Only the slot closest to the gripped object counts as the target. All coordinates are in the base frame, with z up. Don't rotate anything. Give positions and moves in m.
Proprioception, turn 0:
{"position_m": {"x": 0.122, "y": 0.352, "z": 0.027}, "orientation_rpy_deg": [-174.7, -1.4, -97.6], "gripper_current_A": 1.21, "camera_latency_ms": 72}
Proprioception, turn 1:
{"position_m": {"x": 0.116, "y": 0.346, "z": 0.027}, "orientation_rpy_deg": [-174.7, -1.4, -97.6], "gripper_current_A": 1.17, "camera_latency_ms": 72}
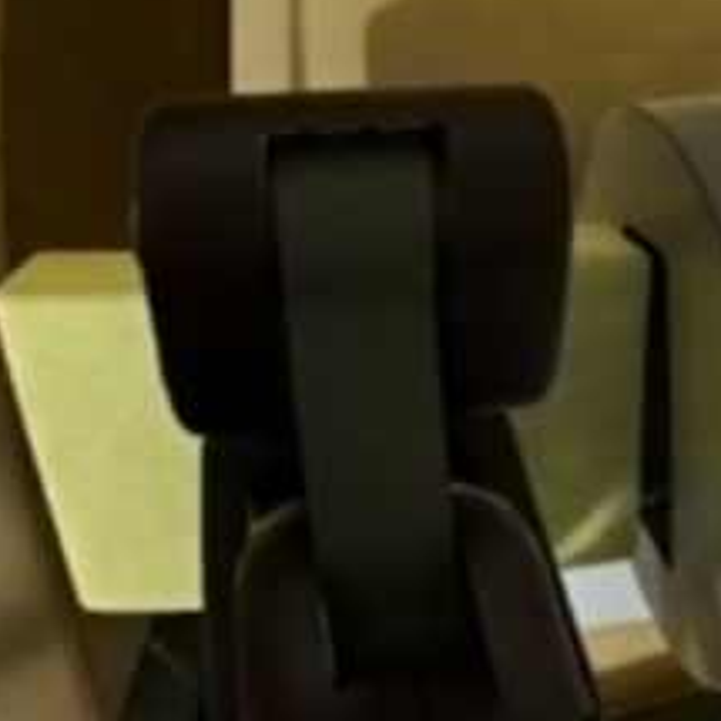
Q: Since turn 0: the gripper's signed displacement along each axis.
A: {"x": -0.006, "y": -0.006, "z": 0.000}
